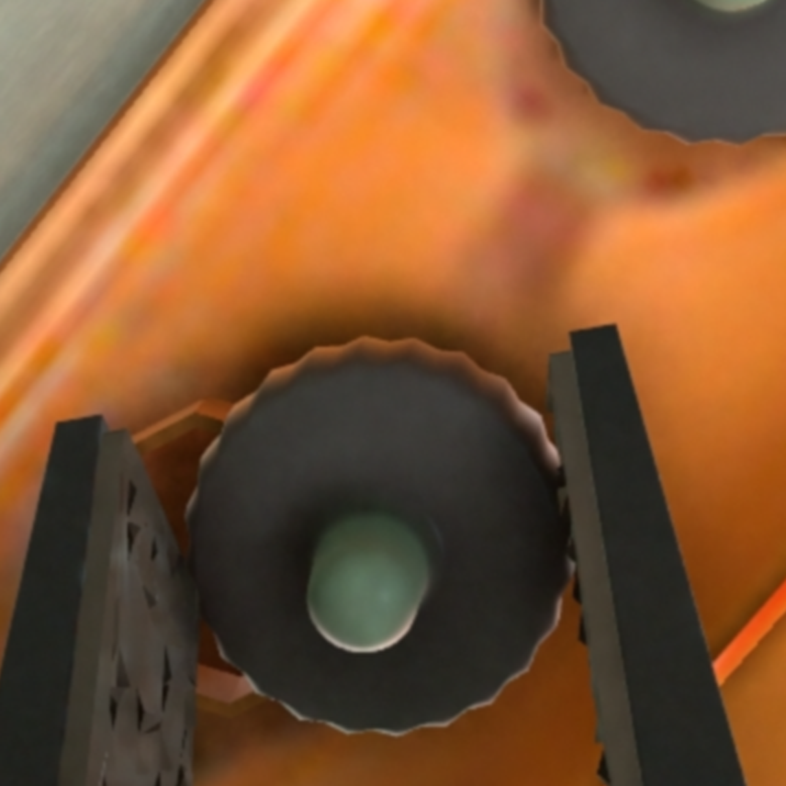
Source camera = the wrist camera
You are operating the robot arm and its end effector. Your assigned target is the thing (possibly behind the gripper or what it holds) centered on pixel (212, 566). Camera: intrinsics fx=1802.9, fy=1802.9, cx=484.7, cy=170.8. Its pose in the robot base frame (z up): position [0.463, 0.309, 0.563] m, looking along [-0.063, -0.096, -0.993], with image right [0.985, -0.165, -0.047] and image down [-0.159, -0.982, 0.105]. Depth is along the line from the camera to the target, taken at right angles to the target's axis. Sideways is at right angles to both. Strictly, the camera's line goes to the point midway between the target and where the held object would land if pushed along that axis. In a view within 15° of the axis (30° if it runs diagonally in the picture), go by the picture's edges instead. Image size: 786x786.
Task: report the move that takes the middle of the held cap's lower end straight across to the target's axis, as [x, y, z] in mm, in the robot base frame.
[-17.9, -2.8, 0.0]
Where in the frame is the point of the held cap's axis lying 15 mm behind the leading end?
[370, 571]
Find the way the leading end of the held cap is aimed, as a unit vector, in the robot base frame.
[-0.02, -0.01, -1.00]
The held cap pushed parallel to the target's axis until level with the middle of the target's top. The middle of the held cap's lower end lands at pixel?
[388, 511]
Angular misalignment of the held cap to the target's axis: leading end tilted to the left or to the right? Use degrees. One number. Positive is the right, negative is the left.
-1
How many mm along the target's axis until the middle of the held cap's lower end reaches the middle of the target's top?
3 mm
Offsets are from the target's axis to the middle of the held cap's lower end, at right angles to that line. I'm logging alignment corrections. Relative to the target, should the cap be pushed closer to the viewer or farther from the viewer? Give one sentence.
It should be pushed farther from the viewer.
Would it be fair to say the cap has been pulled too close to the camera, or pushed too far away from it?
pulled
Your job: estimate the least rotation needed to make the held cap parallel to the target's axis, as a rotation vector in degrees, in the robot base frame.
[0, -1, 0]
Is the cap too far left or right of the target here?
right
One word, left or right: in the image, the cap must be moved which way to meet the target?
left
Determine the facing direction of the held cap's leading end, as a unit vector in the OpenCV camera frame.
[0.03, -0.10, 0.99]
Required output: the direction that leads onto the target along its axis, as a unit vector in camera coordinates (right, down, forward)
[0.05, -0.10, 0.99]
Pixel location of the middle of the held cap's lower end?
[385, 520]
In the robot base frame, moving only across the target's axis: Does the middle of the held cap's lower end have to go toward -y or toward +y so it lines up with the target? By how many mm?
3 mm -y
